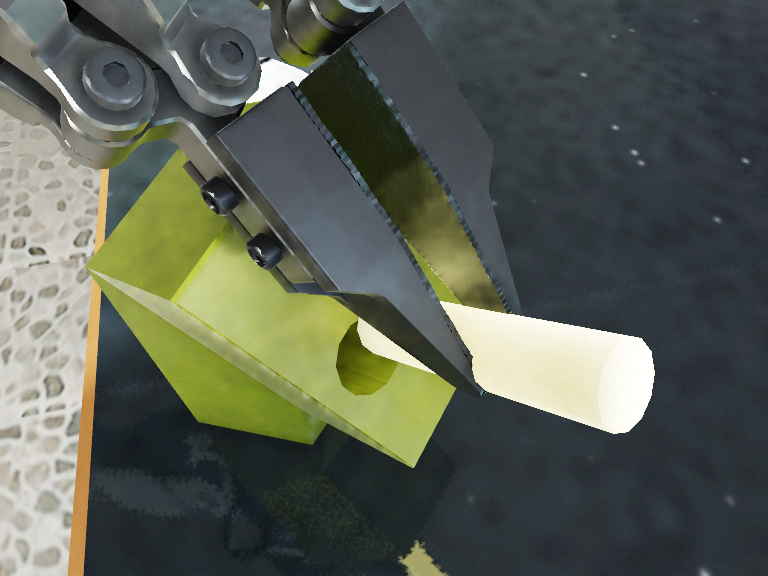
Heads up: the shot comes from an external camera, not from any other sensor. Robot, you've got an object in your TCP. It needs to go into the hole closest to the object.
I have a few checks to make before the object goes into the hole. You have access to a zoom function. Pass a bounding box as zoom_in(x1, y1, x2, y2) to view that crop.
zoom_in(240, 80, 630, 470)
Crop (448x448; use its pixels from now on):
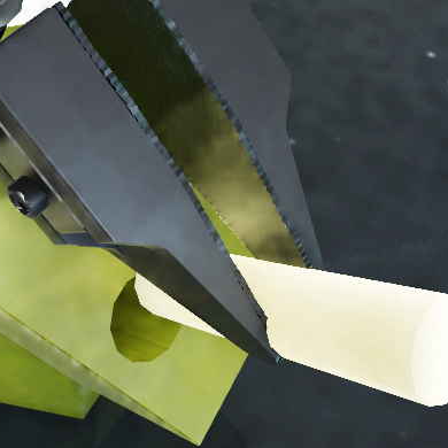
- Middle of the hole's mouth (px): (148, 316)
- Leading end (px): (165, 278)
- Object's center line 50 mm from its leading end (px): (388, 336)
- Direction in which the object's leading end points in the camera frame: [-0.59, -0.11, 0.80]

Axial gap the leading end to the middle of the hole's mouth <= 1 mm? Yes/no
No
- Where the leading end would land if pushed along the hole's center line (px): (141, 272)

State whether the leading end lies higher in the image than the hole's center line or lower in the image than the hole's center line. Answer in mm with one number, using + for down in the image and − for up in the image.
-7.9

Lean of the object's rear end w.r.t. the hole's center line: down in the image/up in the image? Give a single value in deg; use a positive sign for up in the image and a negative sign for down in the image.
0

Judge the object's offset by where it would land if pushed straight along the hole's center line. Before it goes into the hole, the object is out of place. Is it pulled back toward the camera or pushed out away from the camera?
Pulled back

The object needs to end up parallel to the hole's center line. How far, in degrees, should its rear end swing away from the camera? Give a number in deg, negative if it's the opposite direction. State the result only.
+5
